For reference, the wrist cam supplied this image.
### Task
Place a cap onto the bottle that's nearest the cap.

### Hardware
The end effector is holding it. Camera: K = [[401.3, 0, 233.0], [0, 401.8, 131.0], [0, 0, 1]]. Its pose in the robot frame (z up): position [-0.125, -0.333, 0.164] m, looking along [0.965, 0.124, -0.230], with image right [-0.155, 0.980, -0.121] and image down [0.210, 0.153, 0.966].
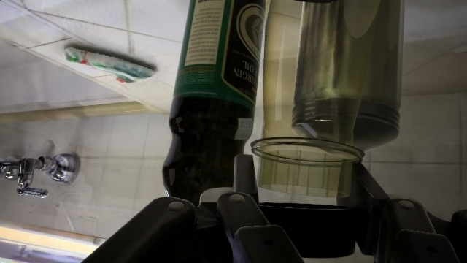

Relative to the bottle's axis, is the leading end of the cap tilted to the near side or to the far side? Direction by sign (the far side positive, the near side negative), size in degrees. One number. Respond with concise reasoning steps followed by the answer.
If it were straight, the cap would be seen about 86° from end-on
It's seen about 93° from end-on
Its rear end leans 93 - 86 = 7° to the far side, so its leading end points to the near side
Answer: -7
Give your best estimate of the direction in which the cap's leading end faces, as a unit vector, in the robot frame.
[-0.10, -0.09, -0.99]
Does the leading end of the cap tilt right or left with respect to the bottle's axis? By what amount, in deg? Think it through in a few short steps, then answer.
Leading end at (301, 205)
10 mm back along its center line: (300, 232)
If it were straight, that would be at (298, 232)
The difference has a component of 1.6 px right
At about 2.72 px/mm, that's 1.6 / 2.72 = 0.6 mm
Its rear end leans asin(0.6 / 10) = 3° that way, so its leading end points left
Answer: left, 3°
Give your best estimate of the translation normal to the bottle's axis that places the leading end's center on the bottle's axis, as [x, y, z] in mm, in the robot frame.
[-0.2, 0.0, 0.0]
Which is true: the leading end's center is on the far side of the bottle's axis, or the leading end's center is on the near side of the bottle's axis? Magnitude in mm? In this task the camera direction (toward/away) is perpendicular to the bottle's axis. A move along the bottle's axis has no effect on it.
Hard to tell from this view: somewhere between 4.0 mm to the near side and 12.0 mm to the far side. A closer look or another angle would help.
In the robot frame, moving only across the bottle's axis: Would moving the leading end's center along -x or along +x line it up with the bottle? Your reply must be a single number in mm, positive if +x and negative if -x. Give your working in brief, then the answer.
Move right ≈ 0.1 mm, along [-0.31, 0.95, 0.00]
Move to the far side ≈ -0.2 mm, along [0.95, 0.31, 0.00]
x: 0.1 × -0.31 + -0.2 × 0.95 = -0.2 mm
Answer: -0.2
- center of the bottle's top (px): (302, 191)
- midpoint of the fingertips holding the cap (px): (293, 176)
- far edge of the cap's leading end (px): (300, 202)
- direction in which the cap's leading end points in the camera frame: [0.04, -0.99, 0.12]
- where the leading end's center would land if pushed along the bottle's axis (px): (302, 191)
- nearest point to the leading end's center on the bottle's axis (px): (301, 205)
